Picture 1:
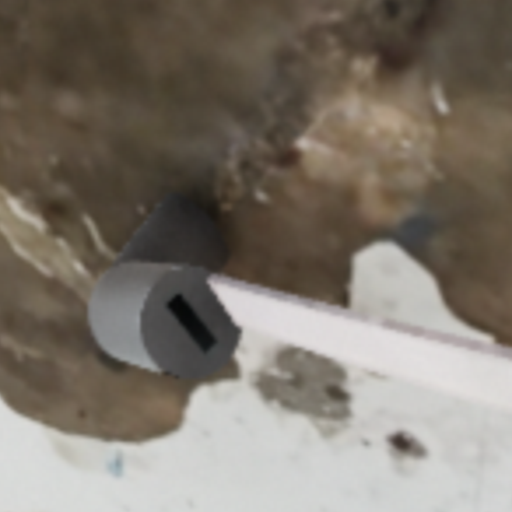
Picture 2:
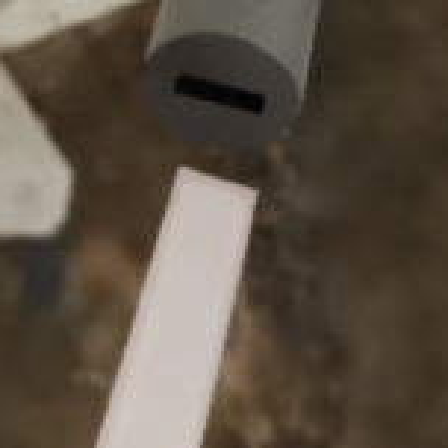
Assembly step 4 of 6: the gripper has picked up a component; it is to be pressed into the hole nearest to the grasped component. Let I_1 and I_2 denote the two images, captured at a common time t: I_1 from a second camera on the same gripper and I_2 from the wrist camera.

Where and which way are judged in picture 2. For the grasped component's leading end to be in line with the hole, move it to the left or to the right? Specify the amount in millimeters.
Left, 4 mm
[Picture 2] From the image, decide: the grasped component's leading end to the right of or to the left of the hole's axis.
Right
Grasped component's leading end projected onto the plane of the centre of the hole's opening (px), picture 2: [230, 124]
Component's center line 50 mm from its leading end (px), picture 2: [166, 378]
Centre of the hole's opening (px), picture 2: [219, 93]
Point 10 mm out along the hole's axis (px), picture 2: [210, 127]
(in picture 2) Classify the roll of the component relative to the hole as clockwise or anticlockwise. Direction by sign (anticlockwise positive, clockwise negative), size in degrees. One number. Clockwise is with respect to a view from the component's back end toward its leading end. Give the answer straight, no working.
-4
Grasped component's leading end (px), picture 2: [217, 183]
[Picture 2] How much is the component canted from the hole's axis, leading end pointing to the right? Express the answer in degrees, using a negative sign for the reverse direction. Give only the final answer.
1
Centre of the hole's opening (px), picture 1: [192, 323]
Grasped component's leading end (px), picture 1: [225, 299]
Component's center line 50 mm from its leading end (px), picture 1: [299, 322]
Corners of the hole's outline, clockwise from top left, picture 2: [176, 72], [267, 96], [261, 115], [172, 91]
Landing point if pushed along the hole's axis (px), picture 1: [202, 296]
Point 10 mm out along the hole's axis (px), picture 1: [205, 325]
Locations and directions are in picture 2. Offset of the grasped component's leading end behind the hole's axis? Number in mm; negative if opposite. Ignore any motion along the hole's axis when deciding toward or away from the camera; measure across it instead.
7
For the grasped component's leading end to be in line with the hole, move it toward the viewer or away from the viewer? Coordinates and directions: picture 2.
Toward
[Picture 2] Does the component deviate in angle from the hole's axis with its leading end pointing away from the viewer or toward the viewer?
Away
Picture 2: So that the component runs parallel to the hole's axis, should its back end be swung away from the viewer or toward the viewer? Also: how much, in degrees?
Away, 4 degrees
